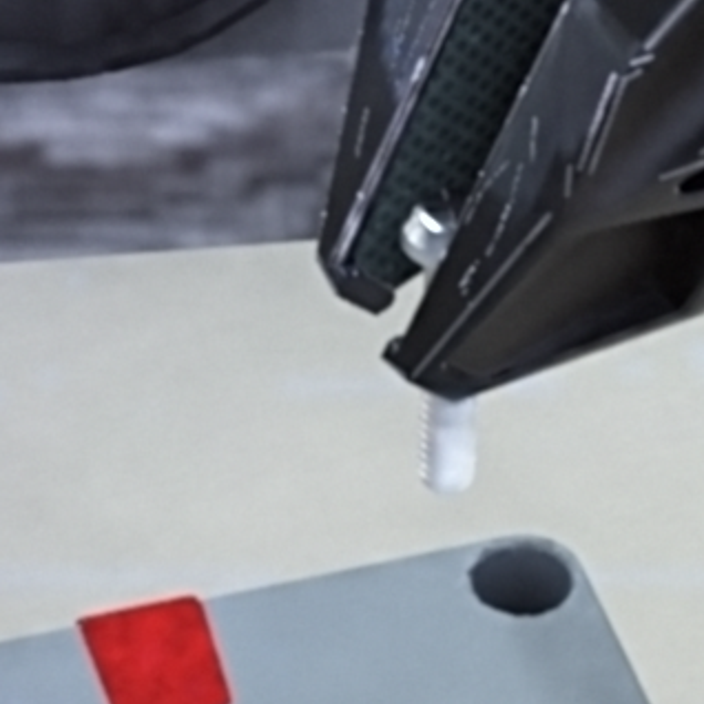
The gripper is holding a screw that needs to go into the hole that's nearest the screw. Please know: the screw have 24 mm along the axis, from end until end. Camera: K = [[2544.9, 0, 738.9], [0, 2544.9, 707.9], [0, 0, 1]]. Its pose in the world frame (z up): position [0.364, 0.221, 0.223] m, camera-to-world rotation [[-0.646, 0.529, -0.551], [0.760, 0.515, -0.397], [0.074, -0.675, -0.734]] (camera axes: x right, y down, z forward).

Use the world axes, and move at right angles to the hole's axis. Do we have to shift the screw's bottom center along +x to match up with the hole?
No
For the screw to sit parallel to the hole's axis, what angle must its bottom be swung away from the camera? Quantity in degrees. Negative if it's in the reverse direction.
4
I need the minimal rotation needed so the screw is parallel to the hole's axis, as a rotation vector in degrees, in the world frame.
[-1, 4, 0]
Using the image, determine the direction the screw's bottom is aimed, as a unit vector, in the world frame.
[0.08, 0.03, -1.00]
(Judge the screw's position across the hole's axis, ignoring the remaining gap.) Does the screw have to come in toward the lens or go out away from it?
out
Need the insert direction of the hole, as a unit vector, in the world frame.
[0.00, 0.00, -1.00]
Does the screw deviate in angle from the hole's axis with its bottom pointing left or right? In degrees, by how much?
Left, 2°
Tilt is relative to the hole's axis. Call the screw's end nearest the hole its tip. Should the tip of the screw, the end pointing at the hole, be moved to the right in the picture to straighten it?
Yes
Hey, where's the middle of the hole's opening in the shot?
x=522, y=578
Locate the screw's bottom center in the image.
x=445, y=481
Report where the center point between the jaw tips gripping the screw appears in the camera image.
x=376, y=337
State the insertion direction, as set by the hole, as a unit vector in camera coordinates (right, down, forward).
[-0.07, 0.67, 0.73]
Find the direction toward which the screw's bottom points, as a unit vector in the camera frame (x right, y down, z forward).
[-0.10, 0.73, 0.68]
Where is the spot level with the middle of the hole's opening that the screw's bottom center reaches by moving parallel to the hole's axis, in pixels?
x=447, y=595
